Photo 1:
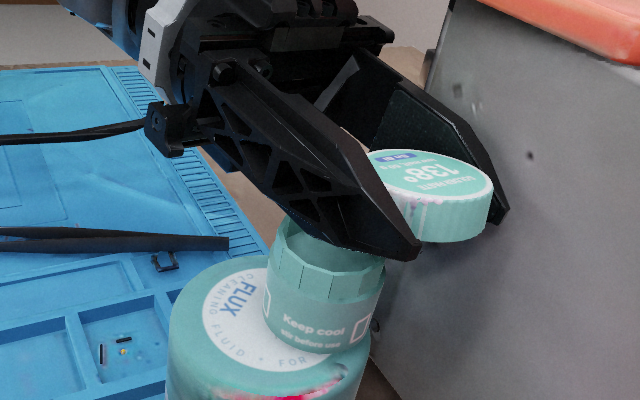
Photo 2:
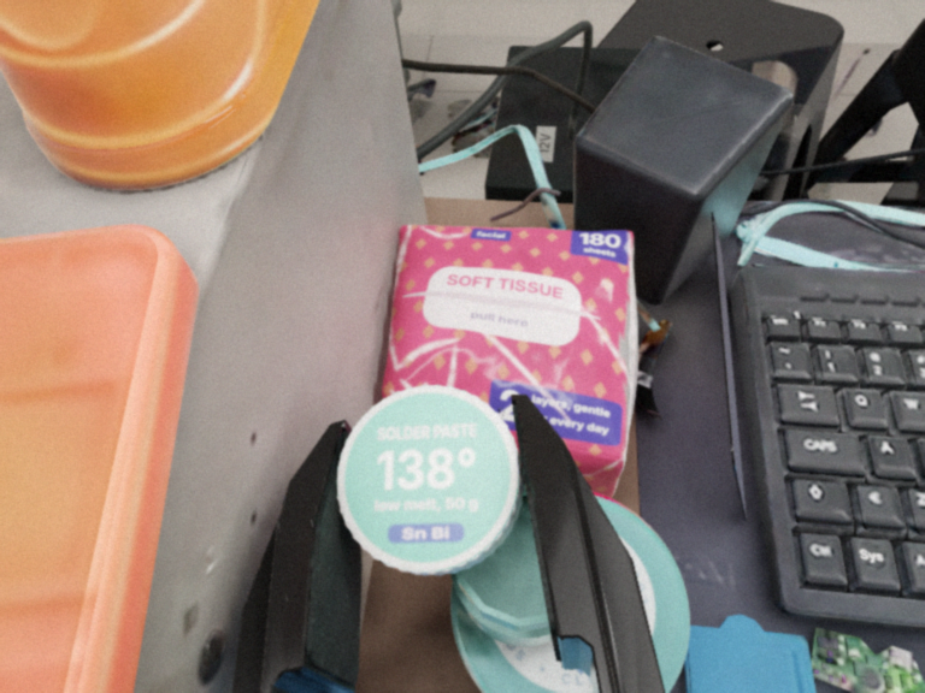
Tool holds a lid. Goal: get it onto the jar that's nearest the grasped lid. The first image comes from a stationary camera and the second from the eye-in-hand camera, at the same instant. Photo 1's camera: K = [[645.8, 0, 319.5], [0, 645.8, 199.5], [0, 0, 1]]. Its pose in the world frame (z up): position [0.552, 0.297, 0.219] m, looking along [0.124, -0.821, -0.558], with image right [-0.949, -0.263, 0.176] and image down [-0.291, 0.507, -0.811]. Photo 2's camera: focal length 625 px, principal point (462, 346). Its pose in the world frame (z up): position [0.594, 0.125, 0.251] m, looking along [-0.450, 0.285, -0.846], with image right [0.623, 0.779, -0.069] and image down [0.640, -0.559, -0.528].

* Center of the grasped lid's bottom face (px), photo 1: (416, 211)
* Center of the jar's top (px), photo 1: (333, 238)
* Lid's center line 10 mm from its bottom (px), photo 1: (422, 178)
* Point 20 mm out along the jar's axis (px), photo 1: (347, 179)
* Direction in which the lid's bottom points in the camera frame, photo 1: [-0.11, 0.91, 0.39]
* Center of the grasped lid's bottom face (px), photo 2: (436, 483)
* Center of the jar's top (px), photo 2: (523, 547)
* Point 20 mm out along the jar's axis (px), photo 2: (525, 521)
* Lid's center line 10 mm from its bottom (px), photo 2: (428, 475)
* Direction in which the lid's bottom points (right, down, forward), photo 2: [0.13, 0.35, 0.93]
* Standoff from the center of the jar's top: 12 mm
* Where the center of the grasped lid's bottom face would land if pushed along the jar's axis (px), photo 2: (442, 500)
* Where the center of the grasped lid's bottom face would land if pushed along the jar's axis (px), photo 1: (406, 244)
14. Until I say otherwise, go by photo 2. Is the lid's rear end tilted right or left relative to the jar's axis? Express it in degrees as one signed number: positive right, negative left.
-5
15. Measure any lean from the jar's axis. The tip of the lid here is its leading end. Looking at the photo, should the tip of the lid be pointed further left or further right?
It should be pointed further left.
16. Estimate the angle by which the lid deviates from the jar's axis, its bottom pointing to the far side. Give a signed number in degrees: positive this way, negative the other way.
10
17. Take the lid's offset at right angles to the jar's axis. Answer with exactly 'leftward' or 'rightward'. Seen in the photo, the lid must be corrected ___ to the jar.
rightward
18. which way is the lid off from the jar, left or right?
left
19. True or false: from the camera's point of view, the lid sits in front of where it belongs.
False
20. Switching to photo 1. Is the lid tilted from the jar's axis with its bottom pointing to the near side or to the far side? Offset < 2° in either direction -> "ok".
Near side
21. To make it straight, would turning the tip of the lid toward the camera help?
No
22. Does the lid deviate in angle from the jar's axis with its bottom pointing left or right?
Right
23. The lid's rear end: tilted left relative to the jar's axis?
Yes
